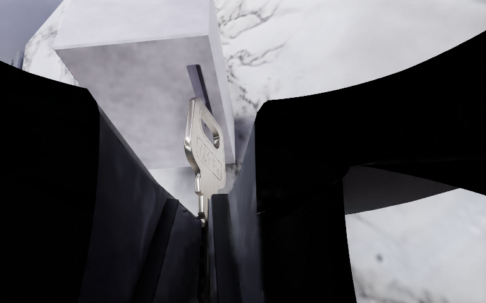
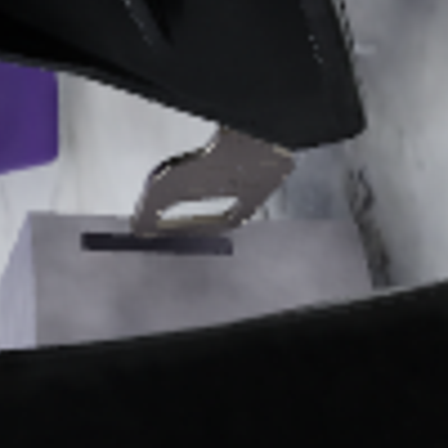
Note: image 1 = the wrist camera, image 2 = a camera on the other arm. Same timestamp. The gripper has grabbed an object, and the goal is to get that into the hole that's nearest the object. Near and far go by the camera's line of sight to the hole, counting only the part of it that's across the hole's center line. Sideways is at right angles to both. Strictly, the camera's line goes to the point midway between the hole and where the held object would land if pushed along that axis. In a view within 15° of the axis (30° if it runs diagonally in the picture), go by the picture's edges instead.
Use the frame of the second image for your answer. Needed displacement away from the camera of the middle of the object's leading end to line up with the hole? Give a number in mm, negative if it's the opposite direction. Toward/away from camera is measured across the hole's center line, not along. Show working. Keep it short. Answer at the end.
The second image: leading end at (183, 230), hole at (158, 244)
The first image: leading end at (208, 113), hole at (202, 99)
Let g be the gap along the axis, d the offset away from the second image's camera, and s the offset to the right in the second image
s ≈ 2.8 mm
In the second image it looks 3.7 mm out along the axis: 0.63 g + 0.77 d - 0.01 s = 3.7
In the first image it looks 1.8 mm across the axis (right is positive): 0.96 d - 0.29 s = 1.8
Solving: g = 2.6 mm, d = 2.7 mm
So: -2.7
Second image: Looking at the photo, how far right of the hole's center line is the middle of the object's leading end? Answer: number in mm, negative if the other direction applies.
2.8
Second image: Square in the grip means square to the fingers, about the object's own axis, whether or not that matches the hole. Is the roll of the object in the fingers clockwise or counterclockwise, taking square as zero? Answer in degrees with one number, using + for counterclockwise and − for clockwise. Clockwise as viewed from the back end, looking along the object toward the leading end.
20
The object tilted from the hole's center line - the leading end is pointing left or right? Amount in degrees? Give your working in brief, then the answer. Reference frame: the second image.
Leading end at (183, 230)
20 mm back along its center line: (234, 154)
If it were straight, that would be at (222, 153)
The difference has a component of 11.2 px right
At about 6.32 px/mm, that's 11.2 / 6.32 = 1.8 mm
Its back end leans asin(1.8 / 20) = 5° that way, so its leading end points left
So: left, 5°
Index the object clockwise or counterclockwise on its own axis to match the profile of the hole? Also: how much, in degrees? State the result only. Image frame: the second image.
clockwise, 11°
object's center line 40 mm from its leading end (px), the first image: (206, 254)
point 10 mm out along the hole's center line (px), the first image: (201, 126)
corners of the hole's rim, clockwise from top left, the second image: (80, 232), (230, 237), (233, 255), (82, 250)
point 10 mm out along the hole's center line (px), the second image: (176, 207)
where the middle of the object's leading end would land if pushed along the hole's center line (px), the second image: (178, 239)
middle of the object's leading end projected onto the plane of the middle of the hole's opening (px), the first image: (208, 107)
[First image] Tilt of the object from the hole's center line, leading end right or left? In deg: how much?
left, 1°
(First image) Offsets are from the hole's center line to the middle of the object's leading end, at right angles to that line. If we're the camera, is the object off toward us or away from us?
away from us
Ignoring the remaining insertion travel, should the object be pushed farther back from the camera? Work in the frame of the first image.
No.
